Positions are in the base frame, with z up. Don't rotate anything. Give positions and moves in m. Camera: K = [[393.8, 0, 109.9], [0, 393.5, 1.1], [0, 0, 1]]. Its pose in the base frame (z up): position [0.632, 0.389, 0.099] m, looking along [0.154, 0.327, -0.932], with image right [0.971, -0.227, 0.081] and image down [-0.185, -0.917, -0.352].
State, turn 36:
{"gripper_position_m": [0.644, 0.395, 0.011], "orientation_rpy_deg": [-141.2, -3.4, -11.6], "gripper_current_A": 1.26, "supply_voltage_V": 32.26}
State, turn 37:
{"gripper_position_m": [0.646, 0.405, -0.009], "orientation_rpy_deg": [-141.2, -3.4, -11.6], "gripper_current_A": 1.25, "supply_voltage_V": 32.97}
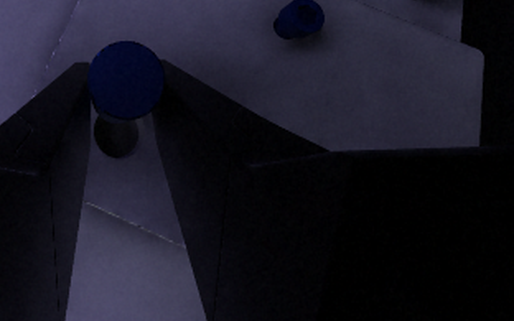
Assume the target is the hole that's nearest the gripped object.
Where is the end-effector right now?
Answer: [0.646, 0.405, -0.009]
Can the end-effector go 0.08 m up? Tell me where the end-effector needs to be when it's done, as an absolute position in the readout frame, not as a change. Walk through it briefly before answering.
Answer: Now at [0.646, 0.405, -0.009]
Move by [0.000, 0.000, 0.080]
x: 0.646 + 0.000 = 0.646
y: 0.405 + 0.000 = 0.405
z: -0.009 + 0.080 = 0.071
=> [0.646, 0.405, 0.071]
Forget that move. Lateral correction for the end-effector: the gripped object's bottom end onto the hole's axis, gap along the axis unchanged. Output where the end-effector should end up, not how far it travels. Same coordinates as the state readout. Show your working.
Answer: Now at [0.646, 0.405, -0.009]
Move by [-0.001, -0.010, 0.000]
x: 0.646 - 0.001 = 0.645
y: 0.405 - 0.010 = 0.395
z: -0.009 + 0.000 = -0.009
=> [0.645, 0.395, -0.009]
